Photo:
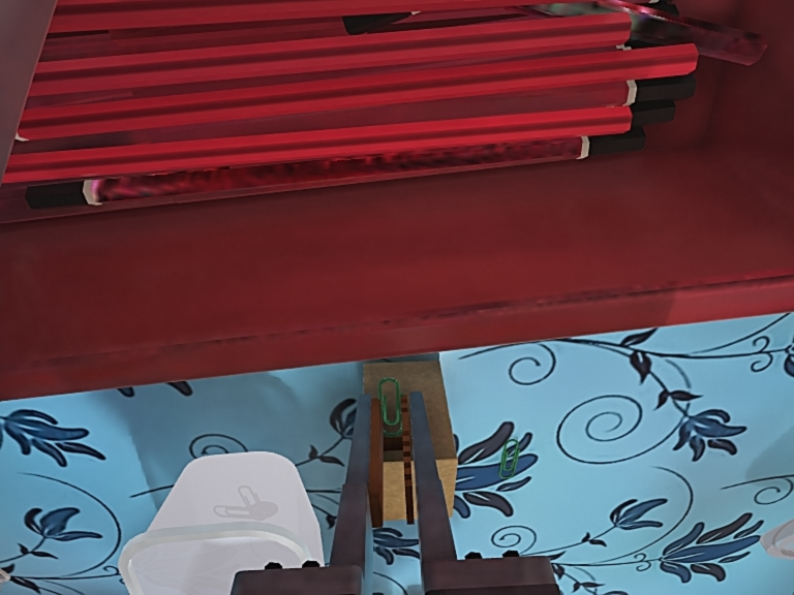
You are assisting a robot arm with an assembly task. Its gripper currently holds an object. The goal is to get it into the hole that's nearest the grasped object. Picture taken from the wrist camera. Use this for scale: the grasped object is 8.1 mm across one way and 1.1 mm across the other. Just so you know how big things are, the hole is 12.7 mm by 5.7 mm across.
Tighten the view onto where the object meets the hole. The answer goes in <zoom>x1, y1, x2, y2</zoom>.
<zoom>330, 360, 460, 490</zoom>
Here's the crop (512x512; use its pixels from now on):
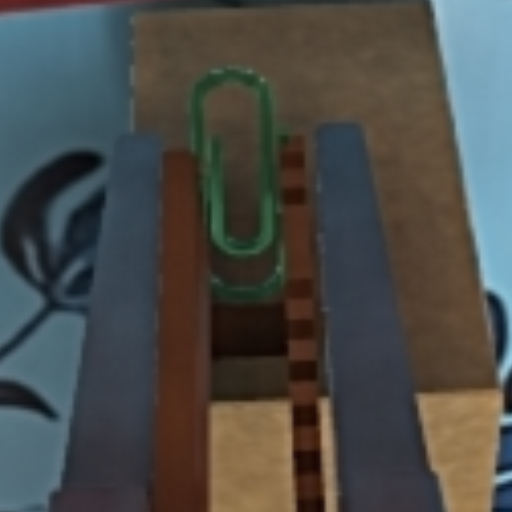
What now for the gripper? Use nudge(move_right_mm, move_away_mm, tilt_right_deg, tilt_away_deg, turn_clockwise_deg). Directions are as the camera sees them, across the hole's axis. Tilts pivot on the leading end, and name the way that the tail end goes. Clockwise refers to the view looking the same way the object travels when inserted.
nudge(0.4, -1.9, 0, 4, -3)
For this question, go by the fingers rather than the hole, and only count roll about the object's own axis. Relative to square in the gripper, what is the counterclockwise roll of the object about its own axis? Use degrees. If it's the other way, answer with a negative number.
-1
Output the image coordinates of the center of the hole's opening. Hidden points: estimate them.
(249, 330)
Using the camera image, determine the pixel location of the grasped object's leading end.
(244, 298)
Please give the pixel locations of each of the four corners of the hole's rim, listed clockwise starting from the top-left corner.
(176, 308), (318, 302), (323, 353), (177, 360)
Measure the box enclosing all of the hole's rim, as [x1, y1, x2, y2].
[176, 302, 323, 360]
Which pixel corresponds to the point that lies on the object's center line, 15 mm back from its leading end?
(241, 187)
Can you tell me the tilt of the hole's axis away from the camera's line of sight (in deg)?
40
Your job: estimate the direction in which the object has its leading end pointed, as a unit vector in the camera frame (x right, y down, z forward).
[0.01, 0.78, 0.62]
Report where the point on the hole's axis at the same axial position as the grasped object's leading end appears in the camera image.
(249, 315)
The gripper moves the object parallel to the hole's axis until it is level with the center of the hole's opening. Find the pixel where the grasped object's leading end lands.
(244, 313)
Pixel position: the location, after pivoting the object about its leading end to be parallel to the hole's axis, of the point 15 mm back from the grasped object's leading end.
(243, 178)
